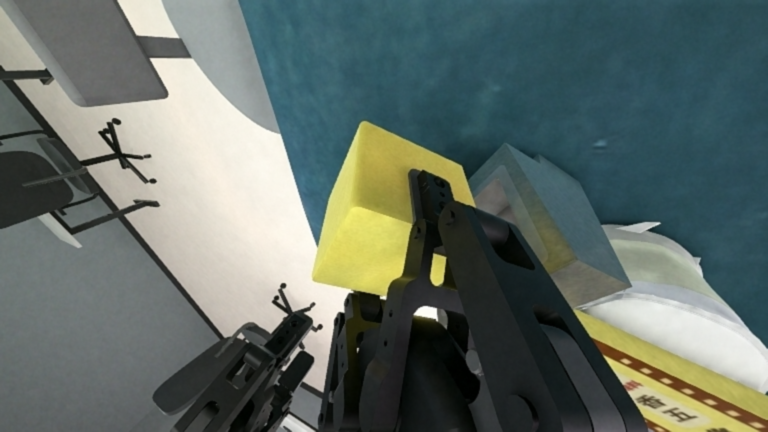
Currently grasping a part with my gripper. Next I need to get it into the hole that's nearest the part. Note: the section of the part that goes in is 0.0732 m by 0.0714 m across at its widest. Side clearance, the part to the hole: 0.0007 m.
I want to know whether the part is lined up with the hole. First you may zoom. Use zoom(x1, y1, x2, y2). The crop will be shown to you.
zoom(320, 92, 660, 432)
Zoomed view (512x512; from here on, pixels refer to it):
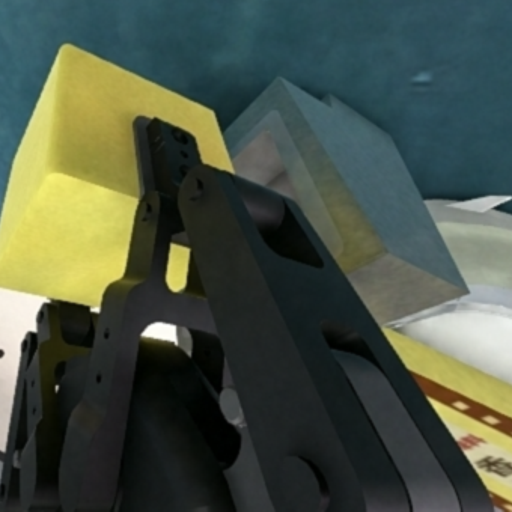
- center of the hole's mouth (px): [229, 221]
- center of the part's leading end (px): [178, 214]
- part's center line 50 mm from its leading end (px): [79, 179]
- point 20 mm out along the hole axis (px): [197, 207]
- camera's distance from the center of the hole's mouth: 18.9 cm
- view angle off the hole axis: 53.2°
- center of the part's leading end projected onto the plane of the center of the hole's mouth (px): [234, 238]
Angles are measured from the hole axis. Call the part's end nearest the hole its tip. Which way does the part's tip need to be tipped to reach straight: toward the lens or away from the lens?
Toward the lens, by 4.3°.
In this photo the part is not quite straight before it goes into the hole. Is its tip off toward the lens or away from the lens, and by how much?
Away from the lens, 4.3°
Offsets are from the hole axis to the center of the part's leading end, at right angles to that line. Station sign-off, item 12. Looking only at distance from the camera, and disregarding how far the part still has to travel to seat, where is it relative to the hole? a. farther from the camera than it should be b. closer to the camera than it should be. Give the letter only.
b
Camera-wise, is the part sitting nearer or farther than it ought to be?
nearer
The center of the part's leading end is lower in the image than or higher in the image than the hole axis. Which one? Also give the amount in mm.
lower, 7 mm
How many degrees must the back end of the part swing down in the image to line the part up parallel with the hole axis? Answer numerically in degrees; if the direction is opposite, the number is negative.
-3.1
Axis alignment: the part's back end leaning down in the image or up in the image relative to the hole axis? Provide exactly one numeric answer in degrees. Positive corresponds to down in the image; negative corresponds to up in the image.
3.1
